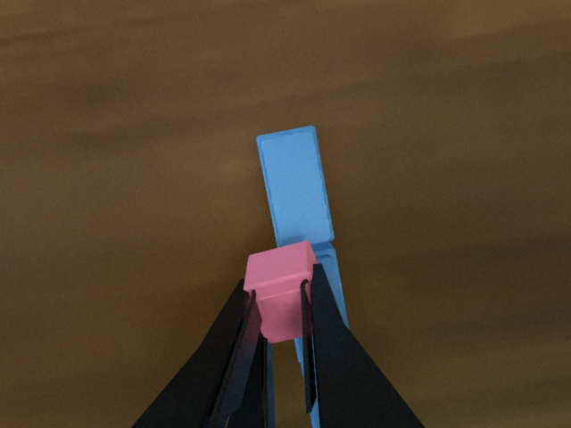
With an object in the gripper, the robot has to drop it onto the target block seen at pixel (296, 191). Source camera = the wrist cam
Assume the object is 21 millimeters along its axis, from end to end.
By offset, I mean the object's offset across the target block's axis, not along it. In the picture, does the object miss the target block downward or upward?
It misses downward in the picture.
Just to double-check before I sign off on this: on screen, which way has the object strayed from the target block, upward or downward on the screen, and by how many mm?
Downward, 24.7 mm
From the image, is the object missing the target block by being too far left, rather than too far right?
Yes
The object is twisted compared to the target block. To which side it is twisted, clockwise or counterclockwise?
Counterclockwise
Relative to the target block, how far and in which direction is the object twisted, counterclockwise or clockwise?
It's twisted 8° counterclockwise.
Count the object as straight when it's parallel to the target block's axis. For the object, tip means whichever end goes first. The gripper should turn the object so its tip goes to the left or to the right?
So the tip goes to the left.
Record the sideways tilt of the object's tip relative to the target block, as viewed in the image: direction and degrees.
Right, 4°
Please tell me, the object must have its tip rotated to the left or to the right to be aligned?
To the left.
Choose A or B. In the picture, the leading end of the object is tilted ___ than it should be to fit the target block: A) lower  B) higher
B
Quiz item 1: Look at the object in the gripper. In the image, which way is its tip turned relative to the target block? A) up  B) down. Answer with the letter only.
A
